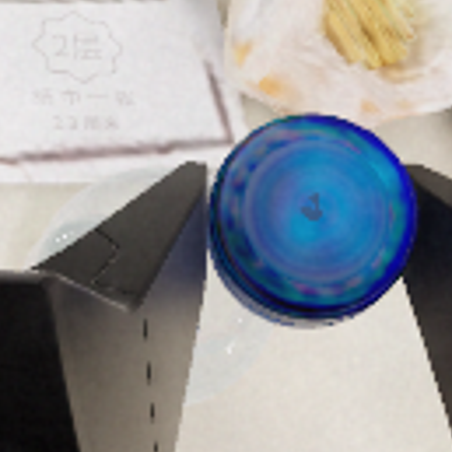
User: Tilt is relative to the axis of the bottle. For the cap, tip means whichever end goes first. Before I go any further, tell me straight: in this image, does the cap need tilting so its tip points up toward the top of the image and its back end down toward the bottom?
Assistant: Yes
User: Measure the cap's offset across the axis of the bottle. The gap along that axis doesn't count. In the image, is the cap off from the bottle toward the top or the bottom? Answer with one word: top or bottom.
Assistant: top
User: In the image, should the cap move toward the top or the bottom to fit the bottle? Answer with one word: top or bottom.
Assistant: bottom
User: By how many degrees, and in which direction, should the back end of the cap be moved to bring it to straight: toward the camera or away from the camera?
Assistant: 18°, away from the camera
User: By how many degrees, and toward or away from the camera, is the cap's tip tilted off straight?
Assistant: 18 degrees, away from the camera.
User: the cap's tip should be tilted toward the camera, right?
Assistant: yes
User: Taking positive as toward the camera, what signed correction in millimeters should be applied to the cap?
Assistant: +6.1 mm
